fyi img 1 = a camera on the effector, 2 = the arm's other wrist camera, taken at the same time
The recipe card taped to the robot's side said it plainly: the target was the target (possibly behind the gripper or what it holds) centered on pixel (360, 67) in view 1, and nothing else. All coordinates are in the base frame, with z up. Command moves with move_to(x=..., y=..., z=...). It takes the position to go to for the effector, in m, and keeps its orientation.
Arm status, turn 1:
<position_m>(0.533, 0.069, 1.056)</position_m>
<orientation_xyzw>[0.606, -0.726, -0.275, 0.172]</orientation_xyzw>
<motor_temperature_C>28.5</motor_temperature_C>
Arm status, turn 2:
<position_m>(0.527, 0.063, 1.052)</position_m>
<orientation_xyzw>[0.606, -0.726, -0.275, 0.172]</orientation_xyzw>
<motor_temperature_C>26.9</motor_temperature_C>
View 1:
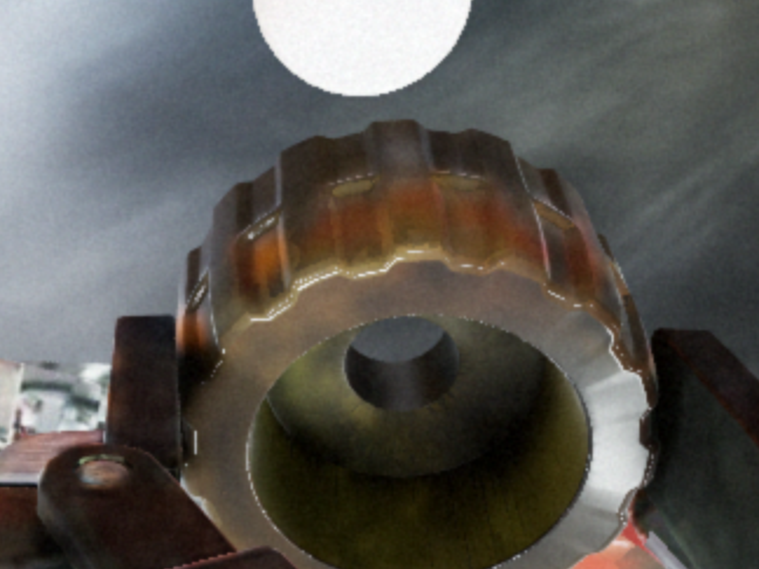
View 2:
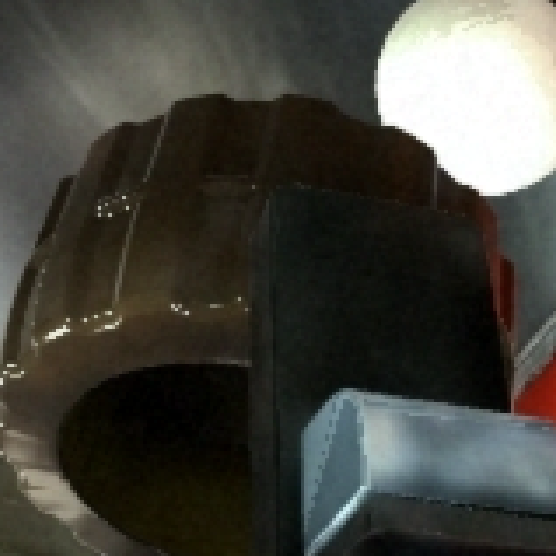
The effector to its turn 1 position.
move_to(x=0.533, y=0.069, z=1.056)
